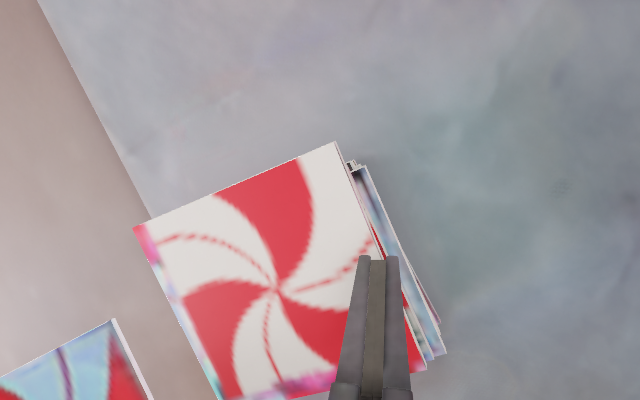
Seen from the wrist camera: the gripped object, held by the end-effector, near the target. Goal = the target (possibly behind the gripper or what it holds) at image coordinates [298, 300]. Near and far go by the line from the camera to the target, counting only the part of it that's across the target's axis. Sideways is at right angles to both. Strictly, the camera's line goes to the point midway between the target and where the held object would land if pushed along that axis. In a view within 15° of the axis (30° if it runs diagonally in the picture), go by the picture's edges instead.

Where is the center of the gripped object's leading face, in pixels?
(275, 290)
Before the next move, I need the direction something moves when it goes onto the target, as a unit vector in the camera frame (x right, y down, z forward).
[0.20, -0.22, 0.95]
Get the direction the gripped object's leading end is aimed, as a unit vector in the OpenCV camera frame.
[0.20, -0.22, 0.96]
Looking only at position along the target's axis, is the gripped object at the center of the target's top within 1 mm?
no
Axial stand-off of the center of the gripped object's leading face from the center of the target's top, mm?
18 mm
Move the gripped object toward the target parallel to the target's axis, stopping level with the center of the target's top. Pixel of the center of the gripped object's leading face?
(287, 273)
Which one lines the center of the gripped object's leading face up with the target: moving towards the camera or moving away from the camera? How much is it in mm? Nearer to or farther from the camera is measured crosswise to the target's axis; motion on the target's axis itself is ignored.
away, 10 mm
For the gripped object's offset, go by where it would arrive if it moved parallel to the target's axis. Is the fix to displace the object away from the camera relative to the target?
Yes
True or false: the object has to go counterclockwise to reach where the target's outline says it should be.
True.
